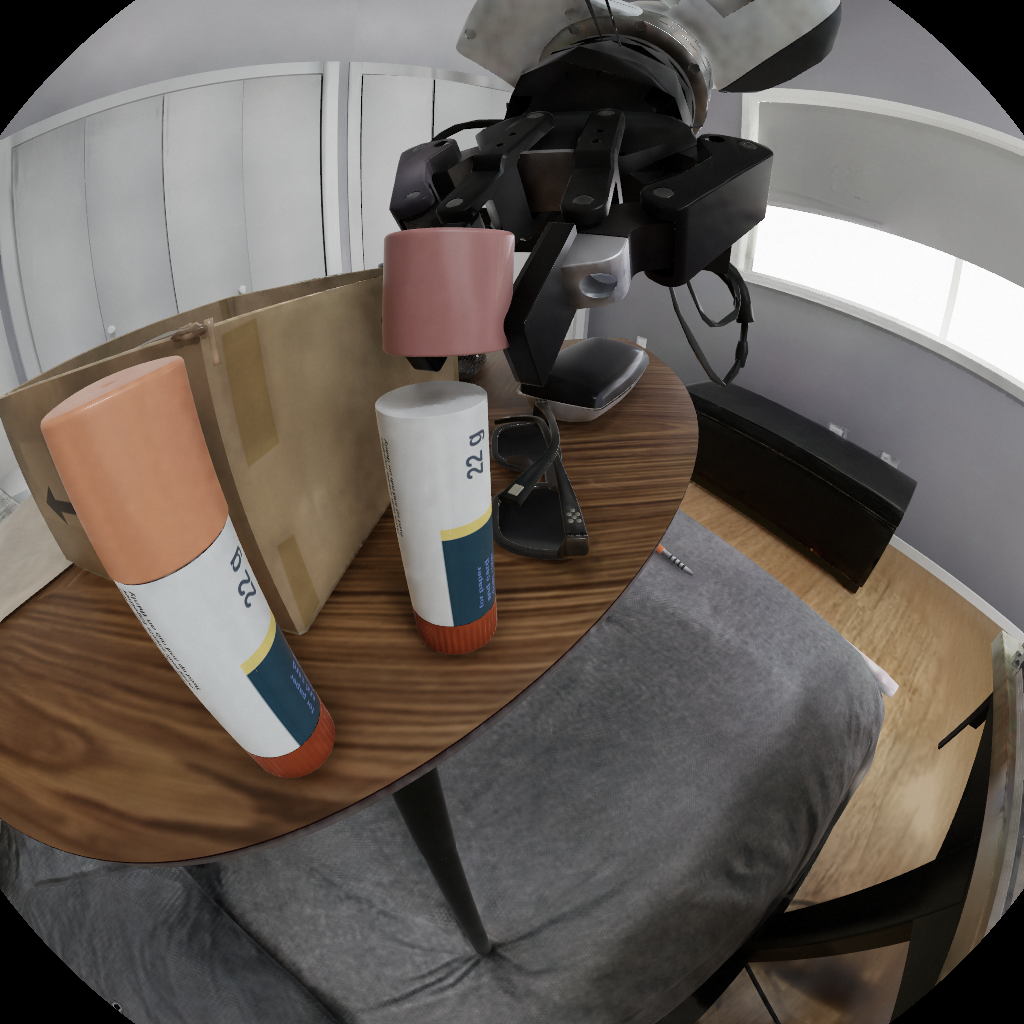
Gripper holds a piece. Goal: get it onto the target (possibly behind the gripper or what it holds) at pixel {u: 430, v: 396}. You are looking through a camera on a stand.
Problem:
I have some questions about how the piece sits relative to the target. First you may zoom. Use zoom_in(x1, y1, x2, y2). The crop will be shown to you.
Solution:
zoom_in(250, 130, 620, 500)
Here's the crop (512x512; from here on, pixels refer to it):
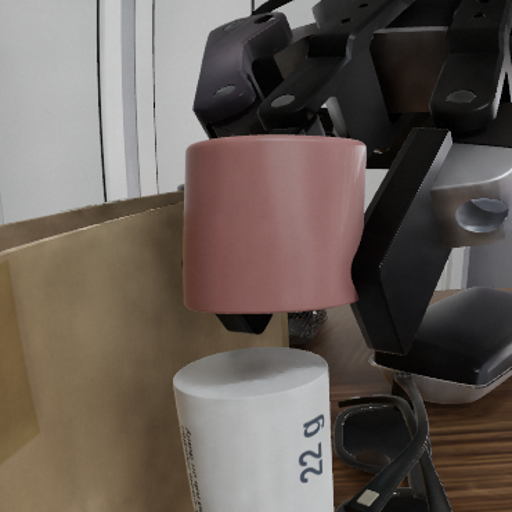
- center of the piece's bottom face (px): [273, 298]
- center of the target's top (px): [249, 369]
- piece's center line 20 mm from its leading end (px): [270, 171]
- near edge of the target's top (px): [250, 397]
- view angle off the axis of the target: 72 degrees
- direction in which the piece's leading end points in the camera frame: [-0.01, 0.86, 0.51]
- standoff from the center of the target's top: 13 mm
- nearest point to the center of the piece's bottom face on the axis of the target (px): [243, 293]
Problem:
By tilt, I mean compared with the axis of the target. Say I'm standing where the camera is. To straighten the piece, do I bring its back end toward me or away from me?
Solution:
Toward
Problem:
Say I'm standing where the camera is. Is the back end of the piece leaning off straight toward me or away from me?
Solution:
Away
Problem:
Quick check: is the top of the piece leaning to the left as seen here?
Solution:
No.
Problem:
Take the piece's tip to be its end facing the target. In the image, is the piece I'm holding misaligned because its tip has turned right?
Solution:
No
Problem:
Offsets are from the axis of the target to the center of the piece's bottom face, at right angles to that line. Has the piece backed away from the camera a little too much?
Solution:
No
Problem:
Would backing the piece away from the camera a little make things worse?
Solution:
No
